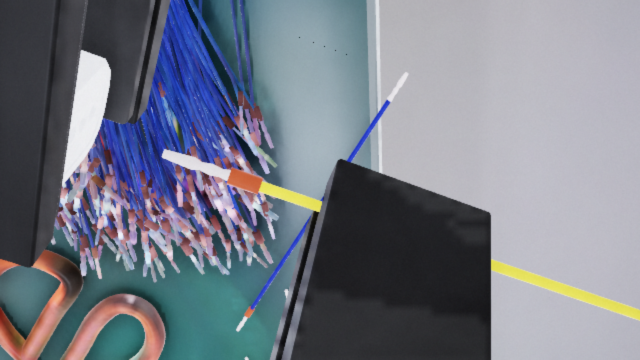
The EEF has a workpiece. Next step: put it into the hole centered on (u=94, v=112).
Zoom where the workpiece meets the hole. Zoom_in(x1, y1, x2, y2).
zoom_in(20, 0, 340, 320)
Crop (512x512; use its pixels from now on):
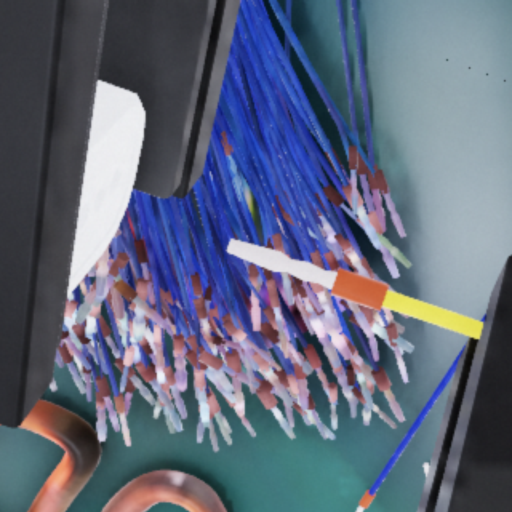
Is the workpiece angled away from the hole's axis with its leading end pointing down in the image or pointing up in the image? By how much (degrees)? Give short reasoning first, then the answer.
Leading end at [229, 245]
20 mm back along its center line: [404, 304]
If it were straight, that would be at [404, 306]
The difference has a component of 1.6 px up in the image
At about 9.11 px/mm, that's 1.6 / 9.11 = 0.2 mm
Its tail end leans asin(0.2 / 20) = 1° that way, so its leading end points down in the image
Final answer: Down, 1°
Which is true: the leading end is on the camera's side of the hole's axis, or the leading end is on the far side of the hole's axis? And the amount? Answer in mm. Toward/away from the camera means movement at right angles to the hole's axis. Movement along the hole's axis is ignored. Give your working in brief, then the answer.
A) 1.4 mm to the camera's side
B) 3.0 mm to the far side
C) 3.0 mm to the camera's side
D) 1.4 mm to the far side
Leading end at [229, 245], hole at [118, 180]
Gap along the axis ≈ 12.6 mm
Pushed straight in, it lands at [116, 206]
Its miss has a component of 7.2 px away from the camera
Scale that way ≈ 2.38 px/mm
Offset = 7.2 / 2.38 = 3.0 mm
Final answer: B
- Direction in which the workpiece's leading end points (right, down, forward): [-0.94, -0.32, -0.10]
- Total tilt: 1°
